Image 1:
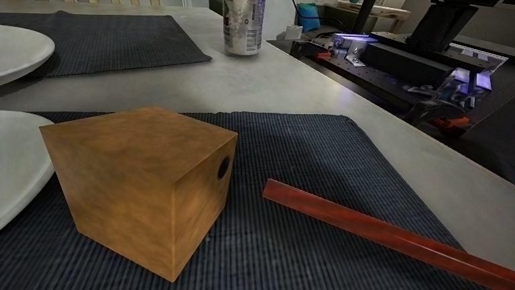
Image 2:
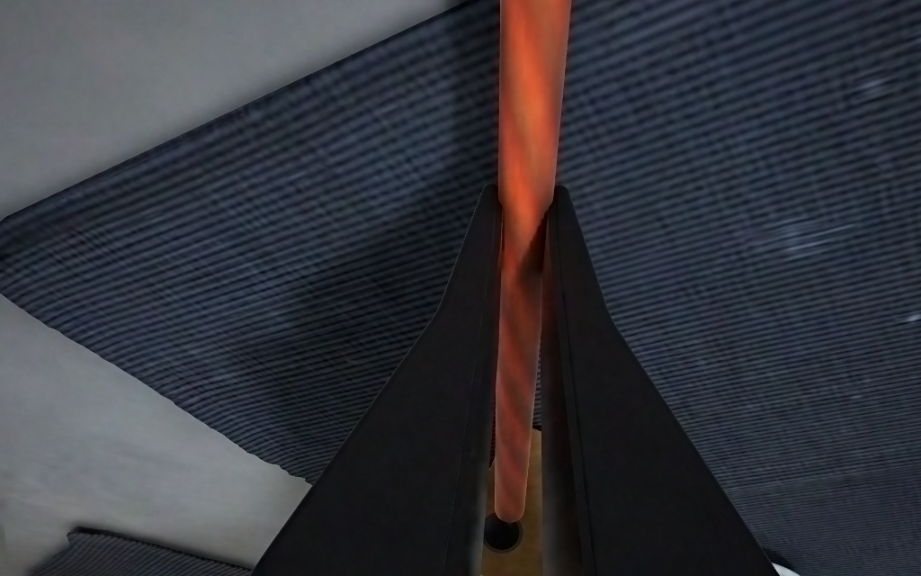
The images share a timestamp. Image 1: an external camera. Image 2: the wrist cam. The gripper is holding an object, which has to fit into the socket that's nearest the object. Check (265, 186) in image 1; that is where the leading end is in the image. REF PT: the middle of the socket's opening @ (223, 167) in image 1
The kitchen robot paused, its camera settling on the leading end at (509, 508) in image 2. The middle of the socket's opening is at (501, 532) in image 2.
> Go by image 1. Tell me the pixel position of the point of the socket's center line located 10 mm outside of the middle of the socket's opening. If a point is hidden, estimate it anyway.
(243, 175)

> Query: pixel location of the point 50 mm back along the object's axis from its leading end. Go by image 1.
(389, 235)

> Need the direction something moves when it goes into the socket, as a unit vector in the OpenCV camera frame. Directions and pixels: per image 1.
[-0.93, -0.31, 0.18]

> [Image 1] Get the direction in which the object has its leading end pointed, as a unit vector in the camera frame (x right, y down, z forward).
[-0.93, -0.32, 0.18]

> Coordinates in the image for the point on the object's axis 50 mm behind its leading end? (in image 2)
(513, 425)

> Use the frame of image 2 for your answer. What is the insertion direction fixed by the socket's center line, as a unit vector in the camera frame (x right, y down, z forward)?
[0.04, 0.59, 0.80]

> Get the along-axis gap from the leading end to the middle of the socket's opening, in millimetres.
21.2 mm

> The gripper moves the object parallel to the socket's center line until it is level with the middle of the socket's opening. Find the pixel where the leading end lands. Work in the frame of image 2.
(508, 535)

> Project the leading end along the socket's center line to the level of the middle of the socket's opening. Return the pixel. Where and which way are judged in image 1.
(221, 170)

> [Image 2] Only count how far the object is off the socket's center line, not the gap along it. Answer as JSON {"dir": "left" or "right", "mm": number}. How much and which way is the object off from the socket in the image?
{"dir": "right", "mm": 2.2}

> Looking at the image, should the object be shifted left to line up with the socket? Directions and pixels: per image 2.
Yes

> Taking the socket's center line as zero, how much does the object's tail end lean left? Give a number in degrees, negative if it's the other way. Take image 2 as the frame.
-1

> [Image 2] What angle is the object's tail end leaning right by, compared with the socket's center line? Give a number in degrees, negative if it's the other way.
+1

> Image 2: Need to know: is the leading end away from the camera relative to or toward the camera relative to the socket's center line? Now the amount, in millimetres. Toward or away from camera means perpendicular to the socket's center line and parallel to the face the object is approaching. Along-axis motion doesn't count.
Toward, 0.9 mm

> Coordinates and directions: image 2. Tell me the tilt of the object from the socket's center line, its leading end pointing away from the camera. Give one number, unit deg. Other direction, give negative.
0

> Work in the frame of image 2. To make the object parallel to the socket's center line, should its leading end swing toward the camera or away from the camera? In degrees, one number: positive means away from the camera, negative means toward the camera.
0

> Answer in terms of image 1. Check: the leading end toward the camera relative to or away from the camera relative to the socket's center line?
Toward

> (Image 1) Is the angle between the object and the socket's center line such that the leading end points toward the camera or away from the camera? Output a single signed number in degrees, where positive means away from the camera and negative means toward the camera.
0
